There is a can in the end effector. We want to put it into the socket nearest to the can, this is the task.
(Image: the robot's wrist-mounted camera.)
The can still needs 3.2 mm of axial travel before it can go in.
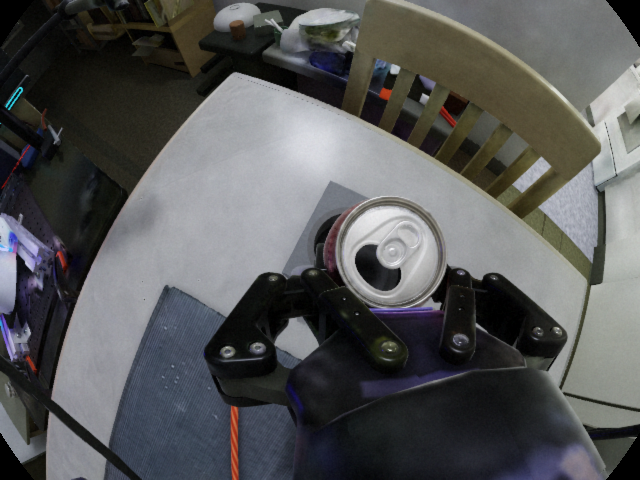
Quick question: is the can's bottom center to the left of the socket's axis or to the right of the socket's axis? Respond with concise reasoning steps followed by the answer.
Bottom at (362, 272), socket at (349, 246)
Gap along the axis ≈ 3.2 mm
Pushed straight in, it lands at (361, 272)
Its miss has a component of 11.8 px to the right
Scale that way ≈ 1.05 px/mm
Offset = 11.8 / 1.05 = 11.2 mm
So: Right
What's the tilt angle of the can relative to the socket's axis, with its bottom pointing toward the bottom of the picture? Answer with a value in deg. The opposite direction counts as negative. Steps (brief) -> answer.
Bottom at (362, 272)
50 mm back along its center line: (371, 267)
If it were straight, that would be at (375, 264)
The difference has a component of 2.1 px toward the bottom of the picture
At about 1.35 px/mm, that's 2.1 / 1.35 = 1.6 mm
Its top leans asin(1.6 / 50) = 2° that way, so its bottom points toward the top of the picture
So: -2
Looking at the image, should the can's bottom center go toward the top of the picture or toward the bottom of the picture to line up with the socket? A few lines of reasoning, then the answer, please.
Bottom at (362, 272), socket at (349, 246)
Gap along the axis ≈ 3.2 mm
Pushed straight in, it lands at (361, 272)
Its miss has a component of 26.2 px toward the bottom of the picture
Scale that way ≈ 1.05 px/mm
Offset = 26.2 / 1.05 = 25.0 mm
So: Up
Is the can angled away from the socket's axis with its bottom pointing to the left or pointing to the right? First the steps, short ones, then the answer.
Bottom at (362, 272)
50 mm back along its center line: (371, 267)
If it were straight, that would be at (375, 264)
The difference has a component of 4.3 px to the left
At about 1.32 px/mm, that's 4.3 / 1.32 = 3.3 mm
Its top leans asin(3.3 / 50) = 4° that way, so its bottom points to the right
So: Right
